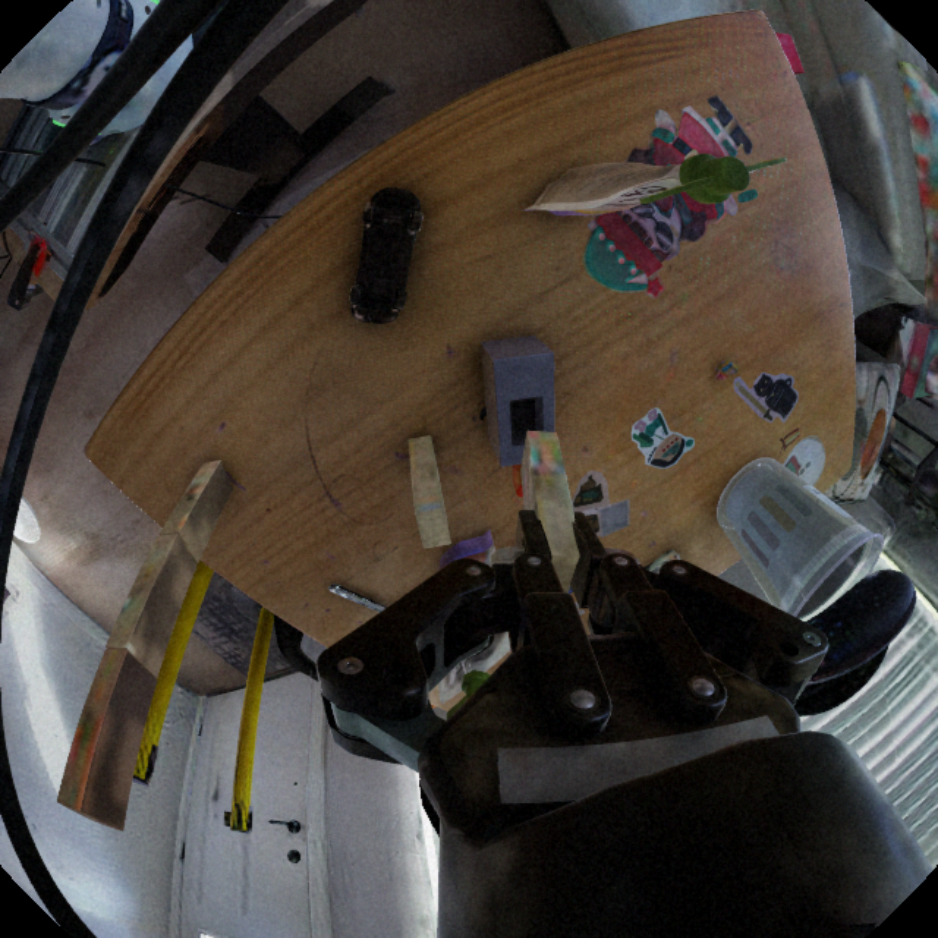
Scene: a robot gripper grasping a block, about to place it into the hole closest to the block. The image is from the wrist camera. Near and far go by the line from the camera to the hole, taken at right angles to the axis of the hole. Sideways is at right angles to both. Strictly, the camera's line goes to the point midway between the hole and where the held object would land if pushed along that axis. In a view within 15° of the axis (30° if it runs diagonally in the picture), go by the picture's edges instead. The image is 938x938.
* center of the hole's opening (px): [527, 421]
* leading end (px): [538, 451]
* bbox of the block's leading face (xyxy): [520, 429, 557, 471]
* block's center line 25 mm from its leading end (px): [543, 485]
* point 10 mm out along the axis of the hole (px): [532, 430]
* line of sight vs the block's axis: 38°
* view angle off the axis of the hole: 31°
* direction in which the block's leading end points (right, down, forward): [0.03, -0.64, 0.77]
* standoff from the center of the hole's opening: 31 mm
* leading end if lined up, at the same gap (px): [544, 449]
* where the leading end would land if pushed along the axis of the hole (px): [521, 423]
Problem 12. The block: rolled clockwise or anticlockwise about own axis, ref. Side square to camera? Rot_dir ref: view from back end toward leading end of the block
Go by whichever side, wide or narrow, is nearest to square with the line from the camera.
clockwise
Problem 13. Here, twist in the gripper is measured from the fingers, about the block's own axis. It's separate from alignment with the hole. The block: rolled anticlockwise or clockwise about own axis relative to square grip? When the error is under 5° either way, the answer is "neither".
neither
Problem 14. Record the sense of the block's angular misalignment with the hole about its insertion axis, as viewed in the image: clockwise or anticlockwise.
clockwise
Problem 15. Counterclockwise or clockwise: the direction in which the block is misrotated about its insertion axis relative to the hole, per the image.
clockwise
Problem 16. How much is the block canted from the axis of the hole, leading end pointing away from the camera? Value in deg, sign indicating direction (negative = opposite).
0
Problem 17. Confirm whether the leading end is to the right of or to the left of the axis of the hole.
left
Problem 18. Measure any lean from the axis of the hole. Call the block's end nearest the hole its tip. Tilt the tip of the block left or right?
Left
